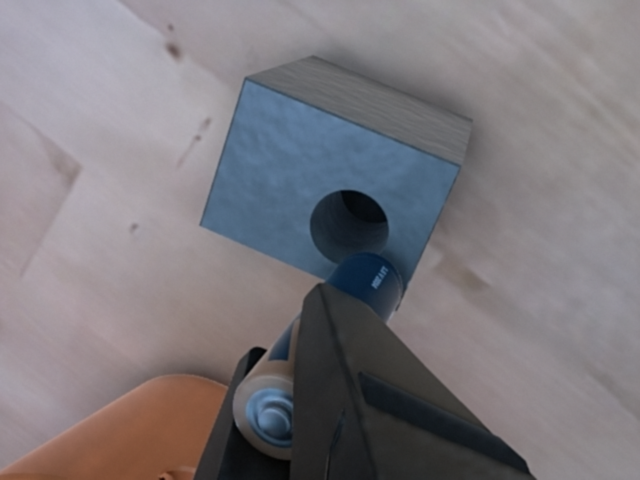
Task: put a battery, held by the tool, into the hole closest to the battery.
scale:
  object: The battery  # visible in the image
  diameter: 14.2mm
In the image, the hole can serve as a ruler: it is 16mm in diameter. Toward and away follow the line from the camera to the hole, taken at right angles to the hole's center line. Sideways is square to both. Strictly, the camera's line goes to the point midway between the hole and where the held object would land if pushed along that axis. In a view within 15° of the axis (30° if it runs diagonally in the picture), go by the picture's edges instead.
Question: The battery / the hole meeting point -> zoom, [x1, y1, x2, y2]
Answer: [220, 70, 520, 370]
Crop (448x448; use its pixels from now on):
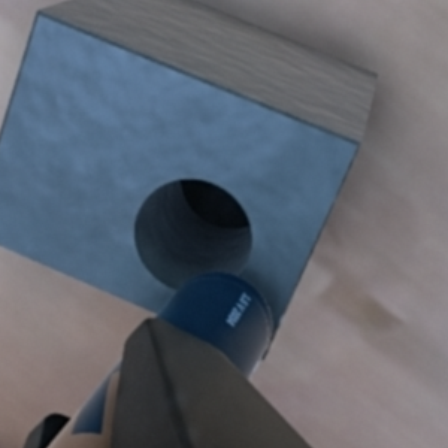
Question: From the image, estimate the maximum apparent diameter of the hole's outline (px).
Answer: 121
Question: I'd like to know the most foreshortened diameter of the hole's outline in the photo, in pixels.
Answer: 112
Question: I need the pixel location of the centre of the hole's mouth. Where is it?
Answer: [192, 237]
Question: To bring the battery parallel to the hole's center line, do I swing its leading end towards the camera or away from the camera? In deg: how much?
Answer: 3.8° away
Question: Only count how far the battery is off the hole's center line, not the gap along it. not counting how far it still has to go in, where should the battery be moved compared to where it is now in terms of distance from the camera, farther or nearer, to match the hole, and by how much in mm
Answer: nearer, 7.8 mm
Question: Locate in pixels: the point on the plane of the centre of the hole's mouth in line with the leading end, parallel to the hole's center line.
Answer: [223, 315]
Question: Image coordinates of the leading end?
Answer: [221, 319]
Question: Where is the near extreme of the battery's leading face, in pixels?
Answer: [245, 277]
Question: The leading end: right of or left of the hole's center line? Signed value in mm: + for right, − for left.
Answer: 8.7
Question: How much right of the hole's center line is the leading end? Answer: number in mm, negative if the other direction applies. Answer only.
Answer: 8.7
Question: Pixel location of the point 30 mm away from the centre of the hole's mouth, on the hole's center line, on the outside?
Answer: [137, 320]
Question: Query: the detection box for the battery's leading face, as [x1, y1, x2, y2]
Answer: [171, 269, 273, 367]
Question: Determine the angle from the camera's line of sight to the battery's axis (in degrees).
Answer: 27.7
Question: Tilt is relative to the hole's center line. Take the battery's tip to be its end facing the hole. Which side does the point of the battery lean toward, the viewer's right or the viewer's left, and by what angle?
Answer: The viewer's right, 3.9°
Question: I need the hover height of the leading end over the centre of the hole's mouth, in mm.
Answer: 1.3
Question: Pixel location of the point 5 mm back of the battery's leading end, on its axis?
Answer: [211, 334]
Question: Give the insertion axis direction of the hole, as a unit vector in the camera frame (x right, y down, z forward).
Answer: [0.23, -0.31, 0.92]
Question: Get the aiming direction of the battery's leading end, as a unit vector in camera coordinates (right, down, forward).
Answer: [0.32, -0.33, 0.89]
